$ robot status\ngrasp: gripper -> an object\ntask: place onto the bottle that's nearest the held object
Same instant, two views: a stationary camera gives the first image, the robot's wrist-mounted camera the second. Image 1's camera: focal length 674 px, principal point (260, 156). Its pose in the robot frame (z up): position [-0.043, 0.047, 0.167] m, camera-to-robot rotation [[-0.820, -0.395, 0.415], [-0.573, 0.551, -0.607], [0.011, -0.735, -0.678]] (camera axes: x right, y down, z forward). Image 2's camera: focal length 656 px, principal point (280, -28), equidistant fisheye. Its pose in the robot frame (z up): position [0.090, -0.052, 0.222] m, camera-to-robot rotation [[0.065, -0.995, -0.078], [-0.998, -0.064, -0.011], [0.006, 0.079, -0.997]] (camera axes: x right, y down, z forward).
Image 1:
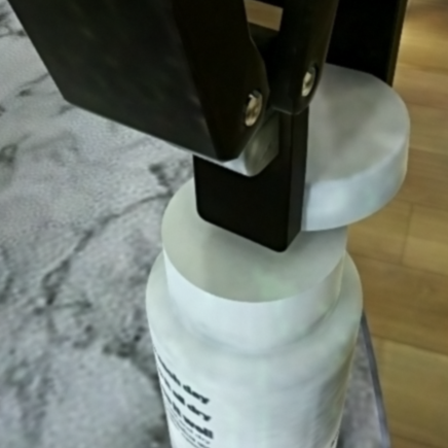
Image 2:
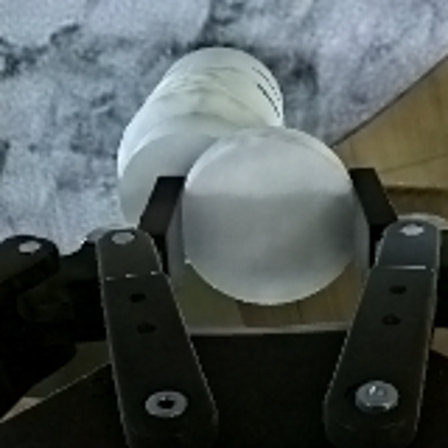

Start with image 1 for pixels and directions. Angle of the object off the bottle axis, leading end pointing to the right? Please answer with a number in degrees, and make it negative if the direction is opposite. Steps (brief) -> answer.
Leading end at (305, 159)
10 mm back along its center line: (304, 125)
If it were straight, that would be at (307, 127)
The difference has a component of 3.2 px to the left
At about 4.45 px/mm, that's 3.2 / 4.45 = 0.7 mm
Its back end leans asin(0.7 / 10) = 4° that way, so its leading end points to the right
Final answer: 4

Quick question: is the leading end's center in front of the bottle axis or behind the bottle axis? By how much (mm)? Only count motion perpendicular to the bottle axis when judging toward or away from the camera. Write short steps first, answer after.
Image 1: leading end at (305, 159), bottle at (254, 223)
Image 2: leading end at (268, 208), bottle at (191, 201)
Let g be the gap along the axis, d the offset away from image 1's camera, and s the offset to the right in image 1
s ≈ 10.7 mm
In image 1 it looks 15.0 mm out along the axis: 0.66 g + 0.75 d - 0.04 s = 15.0
In image 2 it looks -3.9 mm out along the axis: 0.43 g - 0.64 d + 0.63 s = -3.9
Solving: g = 2.5 mm, d = 18.3 mm
Final answer: Behind, 18.3 mm

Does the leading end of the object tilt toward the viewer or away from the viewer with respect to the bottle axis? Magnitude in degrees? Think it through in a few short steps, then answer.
If it were straight, the object would be seen about 47° from end-on
It's seen about 50° from end-on
Its back end leans 50 - 47 = 3° away from the viewer, so its leading end points toward the viewer
Final answer: Toward, 3°
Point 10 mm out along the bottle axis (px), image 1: (255, 191)
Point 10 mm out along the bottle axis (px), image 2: (186, 216)
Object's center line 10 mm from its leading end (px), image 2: (268, 222)
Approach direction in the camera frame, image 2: [-0.01, -0.08, 1.00]
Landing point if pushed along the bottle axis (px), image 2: (269, 204)
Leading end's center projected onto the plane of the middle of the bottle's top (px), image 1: (304, 167)

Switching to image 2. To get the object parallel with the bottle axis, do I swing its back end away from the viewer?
Yes

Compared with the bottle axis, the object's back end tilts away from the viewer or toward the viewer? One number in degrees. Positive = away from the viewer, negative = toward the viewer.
-5

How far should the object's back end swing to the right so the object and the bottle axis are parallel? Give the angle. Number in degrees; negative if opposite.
1
